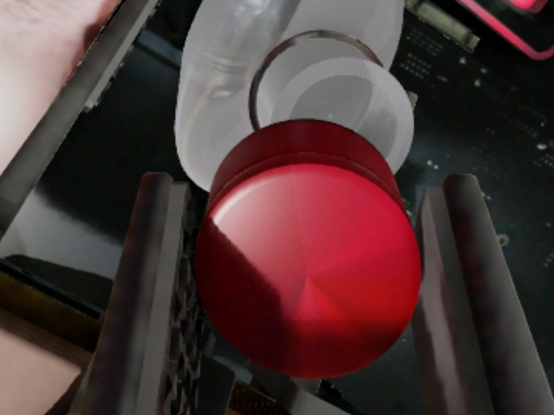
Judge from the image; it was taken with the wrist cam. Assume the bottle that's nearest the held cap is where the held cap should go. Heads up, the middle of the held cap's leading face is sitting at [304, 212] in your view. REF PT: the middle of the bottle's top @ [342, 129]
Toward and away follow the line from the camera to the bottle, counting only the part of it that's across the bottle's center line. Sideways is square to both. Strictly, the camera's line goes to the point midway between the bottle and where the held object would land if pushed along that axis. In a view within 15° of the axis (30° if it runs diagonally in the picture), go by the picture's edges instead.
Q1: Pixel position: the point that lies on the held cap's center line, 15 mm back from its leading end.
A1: [307, 263]
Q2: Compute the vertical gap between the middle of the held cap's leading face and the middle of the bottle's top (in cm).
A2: 0.84 cm
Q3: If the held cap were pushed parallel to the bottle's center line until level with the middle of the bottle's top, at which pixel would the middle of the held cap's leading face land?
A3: [295, 190]
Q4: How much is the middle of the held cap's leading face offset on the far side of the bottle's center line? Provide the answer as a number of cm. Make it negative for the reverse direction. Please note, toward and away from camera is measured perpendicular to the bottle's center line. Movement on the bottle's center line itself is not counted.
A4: +0.51
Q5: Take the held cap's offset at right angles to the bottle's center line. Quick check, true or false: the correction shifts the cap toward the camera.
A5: True
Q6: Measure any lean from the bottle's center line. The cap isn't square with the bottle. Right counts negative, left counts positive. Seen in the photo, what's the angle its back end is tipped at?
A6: 8°
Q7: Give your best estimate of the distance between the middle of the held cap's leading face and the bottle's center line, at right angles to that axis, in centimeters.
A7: 1.32 cm
